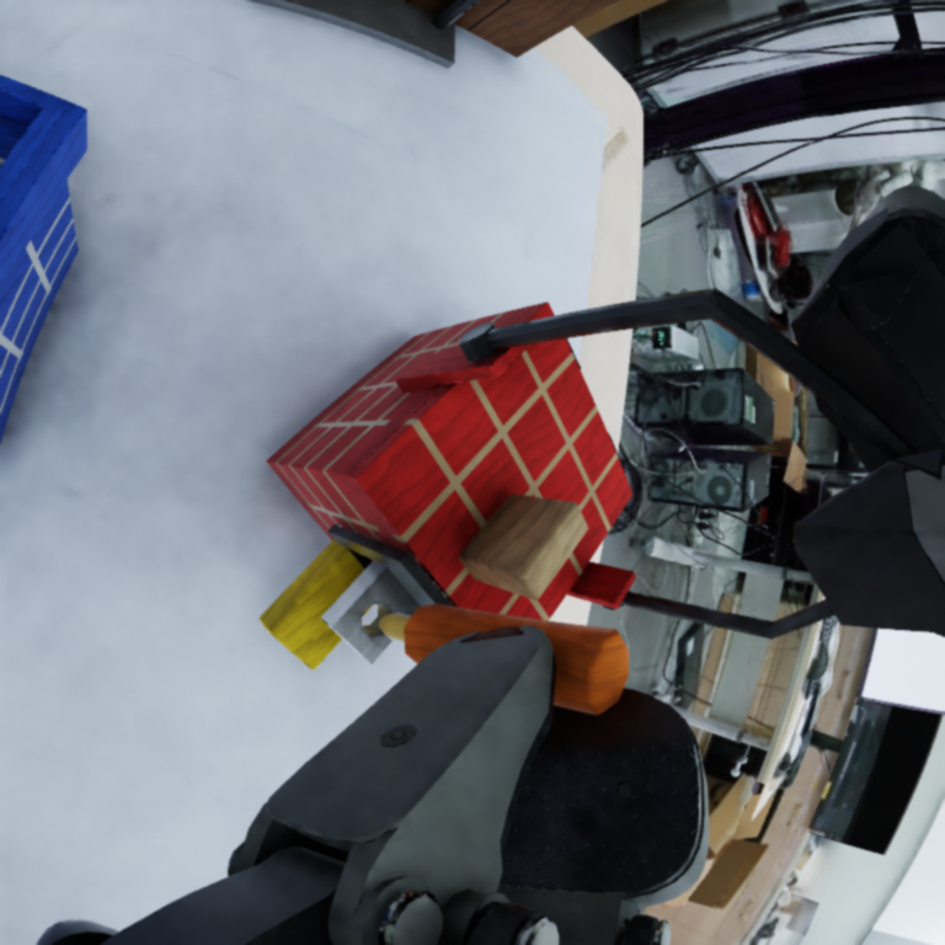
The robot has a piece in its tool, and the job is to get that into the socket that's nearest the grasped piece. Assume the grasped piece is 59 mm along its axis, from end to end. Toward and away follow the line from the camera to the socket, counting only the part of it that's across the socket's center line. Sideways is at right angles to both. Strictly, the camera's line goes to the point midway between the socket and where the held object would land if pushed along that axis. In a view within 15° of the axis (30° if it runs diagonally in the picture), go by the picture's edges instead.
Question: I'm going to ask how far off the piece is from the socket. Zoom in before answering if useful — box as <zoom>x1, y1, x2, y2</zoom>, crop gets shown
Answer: <zoom>320, 570, 460, 710</zoom>
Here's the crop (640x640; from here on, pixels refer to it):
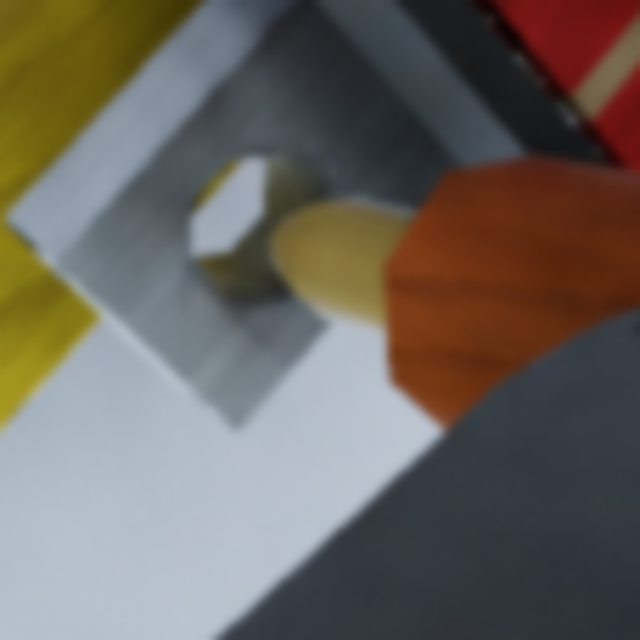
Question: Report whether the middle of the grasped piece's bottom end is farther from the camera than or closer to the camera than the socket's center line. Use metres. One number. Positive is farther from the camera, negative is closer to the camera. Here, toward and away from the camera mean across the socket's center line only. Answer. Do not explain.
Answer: +0.0001
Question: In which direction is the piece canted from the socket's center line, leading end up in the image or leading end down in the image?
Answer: down
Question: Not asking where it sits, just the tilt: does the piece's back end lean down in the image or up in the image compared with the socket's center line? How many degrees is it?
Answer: up, 10.1°
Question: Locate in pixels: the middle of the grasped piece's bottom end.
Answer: [293, 245]
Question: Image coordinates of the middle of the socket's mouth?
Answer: [260, 228]
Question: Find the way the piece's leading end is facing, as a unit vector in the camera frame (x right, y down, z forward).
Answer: [-0.72, 0.08, 0.69]
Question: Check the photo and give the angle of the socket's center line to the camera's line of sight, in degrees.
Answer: 35.2°
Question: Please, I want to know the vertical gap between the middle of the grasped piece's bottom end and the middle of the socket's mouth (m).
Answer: 0.0032 m
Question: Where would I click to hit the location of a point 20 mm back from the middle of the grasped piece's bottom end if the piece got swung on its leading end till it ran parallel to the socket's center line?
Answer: [520, 382]
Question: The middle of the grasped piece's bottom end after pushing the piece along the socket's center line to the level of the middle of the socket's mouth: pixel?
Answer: [263, 225]
